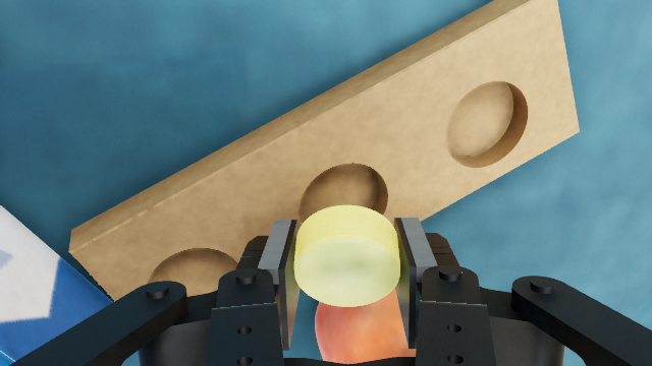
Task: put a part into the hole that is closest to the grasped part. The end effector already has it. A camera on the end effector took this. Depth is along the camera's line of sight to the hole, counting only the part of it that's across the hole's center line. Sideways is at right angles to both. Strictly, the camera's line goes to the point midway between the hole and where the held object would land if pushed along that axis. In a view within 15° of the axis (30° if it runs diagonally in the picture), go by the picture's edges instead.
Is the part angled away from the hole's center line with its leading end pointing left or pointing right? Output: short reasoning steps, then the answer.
Leading end at (347, 239)
10 mm back along its center line: (346, 265)
If it were straight, that would be at (359, 259)
The difference has a component of 14.2 px left
At about 3.61 px/mm, that's 14.2 / 3.61 = 3.9 mm
Its rear end leans asin(3.9 / 10) = 23° that way, so its leading end points right
=> right

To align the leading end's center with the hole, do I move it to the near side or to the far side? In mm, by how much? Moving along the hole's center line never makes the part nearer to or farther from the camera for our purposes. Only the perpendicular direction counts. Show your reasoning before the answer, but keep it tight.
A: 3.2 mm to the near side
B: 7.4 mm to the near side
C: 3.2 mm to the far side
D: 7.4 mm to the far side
Leading end at (347, 239), hole at (344, 205)
Gap along the axis ≈ 19.0 mm
Pushed straight in, it lands at (327, 207)
Its miss has a component of 8.0 px to the near side
Scale that way ≈ 2.53 px/mm
Offset = 8.0 / 2.53 = 3.2 mm
=> C
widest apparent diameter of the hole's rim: 95 px
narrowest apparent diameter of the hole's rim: 76 px
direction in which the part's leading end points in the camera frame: [0.03, -0.65, 0.76]
